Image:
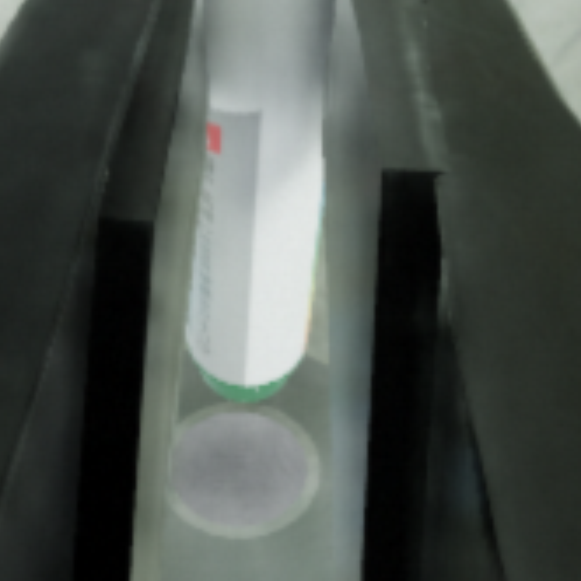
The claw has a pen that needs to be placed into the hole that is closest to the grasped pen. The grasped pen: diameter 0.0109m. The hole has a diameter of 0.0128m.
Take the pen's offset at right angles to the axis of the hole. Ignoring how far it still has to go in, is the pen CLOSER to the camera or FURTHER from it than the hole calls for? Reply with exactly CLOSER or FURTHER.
FURTHER
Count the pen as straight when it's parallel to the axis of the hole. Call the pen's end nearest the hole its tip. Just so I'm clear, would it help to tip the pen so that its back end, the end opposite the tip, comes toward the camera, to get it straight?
No
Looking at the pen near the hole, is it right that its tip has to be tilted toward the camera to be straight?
Yes
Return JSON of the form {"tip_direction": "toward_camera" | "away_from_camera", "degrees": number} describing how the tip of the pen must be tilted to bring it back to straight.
{"tip_direction": "toward_camera", "degrees": 16}
